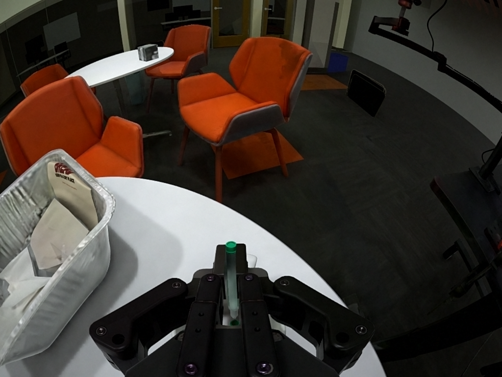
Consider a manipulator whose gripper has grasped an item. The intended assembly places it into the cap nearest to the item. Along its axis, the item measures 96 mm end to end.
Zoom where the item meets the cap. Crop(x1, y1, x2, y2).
crop(170, 260, 270, 360)
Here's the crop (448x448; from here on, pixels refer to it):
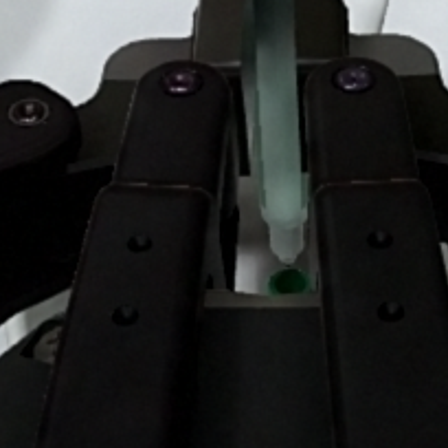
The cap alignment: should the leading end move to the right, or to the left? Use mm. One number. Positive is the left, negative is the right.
0
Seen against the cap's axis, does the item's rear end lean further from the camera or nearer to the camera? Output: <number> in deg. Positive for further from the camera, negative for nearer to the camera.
-8
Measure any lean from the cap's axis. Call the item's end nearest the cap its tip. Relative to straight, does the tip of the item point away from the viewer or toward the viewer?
away
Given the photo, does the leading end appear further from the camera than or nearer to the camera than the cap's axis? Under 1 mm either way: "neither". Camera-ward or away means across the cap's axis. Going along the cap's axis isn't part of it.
further
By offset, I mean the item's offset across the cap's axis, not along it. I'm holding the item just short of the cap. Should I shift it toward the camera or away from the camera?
I should shift it toward the camera.
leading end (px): (288, 265)
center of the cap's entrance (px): (290, 283)
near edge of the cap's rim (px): (290, 295)
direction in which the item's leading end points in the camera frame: [-0.02, 0.92, 0.39]
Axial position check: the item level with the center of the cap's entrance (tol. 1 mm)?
no
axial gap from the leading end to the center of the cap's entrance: 4 mm
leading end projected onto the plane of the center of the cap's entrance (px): (288, 276)
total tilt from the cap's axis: 8°
